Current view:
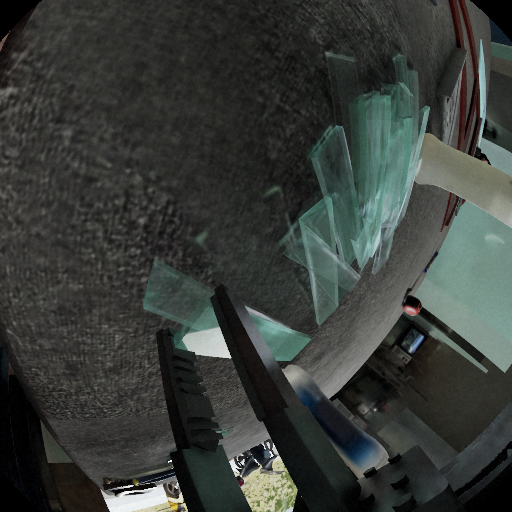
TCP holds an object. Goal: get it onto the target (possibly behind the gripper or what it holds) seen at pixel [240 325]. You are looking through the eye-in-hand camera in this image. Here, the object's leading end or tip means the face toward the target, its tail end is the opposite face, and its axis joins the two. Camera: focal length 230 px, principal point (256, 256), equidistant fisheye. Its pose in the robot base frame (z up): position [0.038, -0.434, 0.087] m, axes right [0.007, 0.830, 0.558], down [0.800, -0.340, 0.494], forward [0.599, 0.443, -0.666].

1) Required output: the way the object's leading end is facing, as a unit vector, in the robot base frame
[-0.06, -0.03, -1.00]
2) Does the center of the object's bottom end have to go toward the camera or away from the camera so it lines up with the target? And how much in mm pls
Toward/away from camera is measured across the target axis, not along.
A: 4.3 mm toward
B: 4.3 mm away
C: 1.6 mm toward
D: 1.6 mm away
B
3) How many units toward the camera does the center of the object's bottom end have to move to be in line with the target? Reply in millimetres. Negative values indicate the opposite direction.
-4.3
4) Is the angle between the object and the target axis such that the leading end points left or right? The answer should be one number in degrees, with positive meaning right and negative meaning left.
-0.2
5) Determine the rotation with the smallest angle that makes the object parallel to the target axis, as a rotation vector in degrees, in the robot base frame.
[1, -4, 0]
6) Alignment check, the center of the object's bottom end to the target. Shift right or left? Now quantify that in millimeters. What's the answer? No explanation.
left, 4.7 mm
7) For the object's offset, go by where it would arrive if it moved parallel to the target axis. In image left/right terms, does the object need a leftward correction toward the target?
Yes
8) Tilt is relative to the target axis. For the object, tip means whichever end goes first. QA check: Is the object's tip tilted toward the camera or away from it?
The tip is tilted 3.8° toward the camera.
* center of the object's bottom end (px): (263, 340)
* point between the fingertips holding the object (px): (197, 318)
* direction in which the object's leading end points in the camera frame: [-0.58, -0.53, 0.62]
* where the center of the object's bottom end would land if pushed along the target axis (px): (244, 317)
